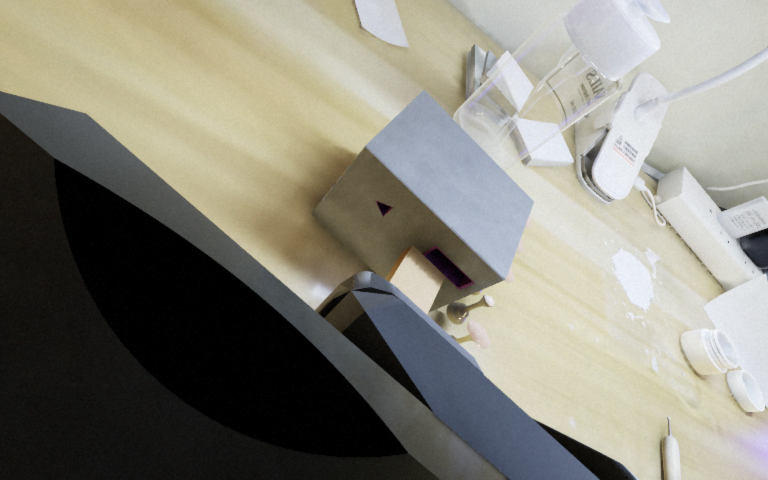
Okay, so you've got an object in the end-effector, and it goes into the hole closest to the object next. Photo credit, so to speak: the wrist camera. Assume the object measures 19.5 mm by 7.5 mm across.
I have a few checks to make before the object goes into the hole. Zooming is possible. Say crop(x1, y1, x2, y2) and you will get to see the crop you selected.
crop(350, 150, 520, 320)
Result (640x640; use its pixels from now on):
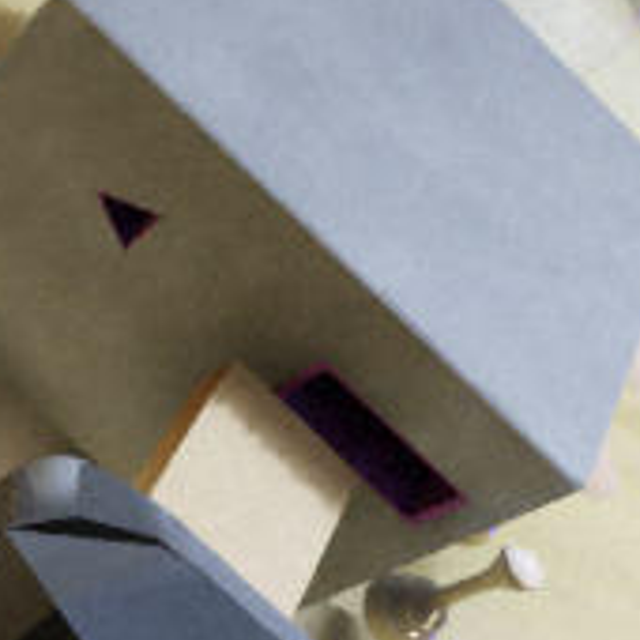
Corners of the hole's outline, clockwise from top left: [278, 398], [326, 368], [461, 495], [408, 519]
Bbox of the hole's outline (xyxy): [278, 368, 461, 519]
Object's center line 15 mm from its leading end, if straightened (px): [221, 524]
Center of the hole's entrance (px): [368, 446]

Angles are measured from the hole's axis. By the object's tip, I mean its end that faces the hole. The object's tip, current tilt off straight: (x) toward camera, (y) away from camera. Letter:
y

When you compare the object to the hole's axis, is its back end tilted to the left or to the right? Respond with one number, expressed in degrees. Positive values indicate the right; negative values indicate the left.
+1
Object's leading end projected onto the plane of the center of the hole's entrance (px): [287, 412]

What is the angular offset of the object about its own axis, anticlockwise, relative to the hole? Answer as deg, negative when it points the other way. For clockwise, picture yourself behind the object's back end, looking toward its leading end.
0

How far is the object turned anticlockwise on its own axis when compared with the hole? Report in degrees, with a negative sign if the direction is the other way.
0
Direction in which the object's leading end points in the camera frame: [0.42, -0.59, 0.69]
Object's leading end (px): [278, 428]
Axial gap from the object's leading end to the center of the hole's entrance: 3 mm

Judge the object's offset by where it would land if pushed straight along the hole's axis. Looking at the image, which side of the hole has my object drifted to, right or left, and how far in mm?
Left, 10 mm

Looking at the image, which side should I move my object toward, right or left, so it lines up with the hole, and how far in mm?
Right, 10 mm
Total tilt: 4°
